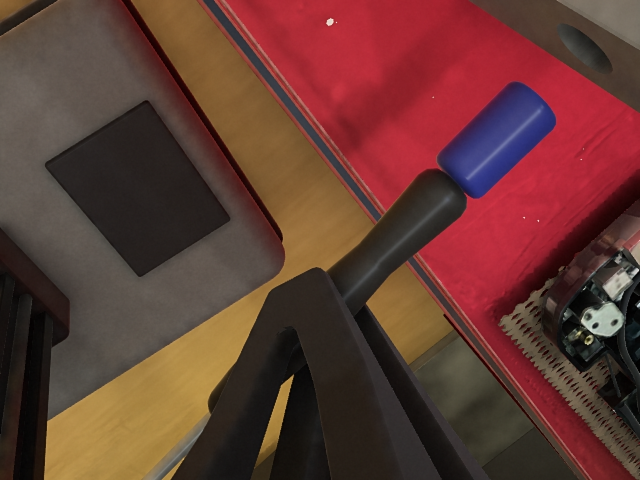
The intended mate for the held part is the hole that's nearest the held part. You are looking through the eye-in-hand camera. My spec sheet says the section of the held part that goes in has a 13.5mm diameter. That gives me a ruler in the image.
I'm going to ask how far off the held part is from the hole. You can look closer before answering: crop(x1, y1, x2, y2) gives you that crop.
crop(360, 0, 640, 280)
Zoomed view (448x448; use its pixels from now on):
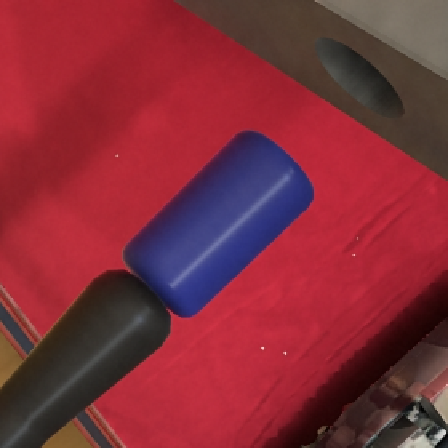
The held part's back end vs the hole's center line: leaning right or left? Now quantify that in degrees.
1 degree left
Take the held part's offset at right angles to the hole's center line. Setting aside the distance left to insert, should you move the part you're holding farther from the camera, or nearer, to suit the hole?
Nearer
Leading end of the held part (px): [282, 159]
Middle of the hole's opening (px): [358, 78]
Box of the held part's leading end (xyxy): [245, 123, 320, 195]
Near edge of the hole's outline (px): [372, 64]
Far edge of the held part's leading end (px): [274, 167]
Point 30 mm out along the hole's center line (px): [187, 254]
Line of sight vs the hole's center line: 73 degrees
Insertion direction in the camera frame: [0.68, -0.72, -0.14]
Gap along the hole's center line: 13 mm
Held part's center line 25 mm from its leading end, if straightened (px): [146, 299]
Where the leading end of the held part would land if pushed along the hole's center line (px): [353, 86]
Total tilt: 1 degree
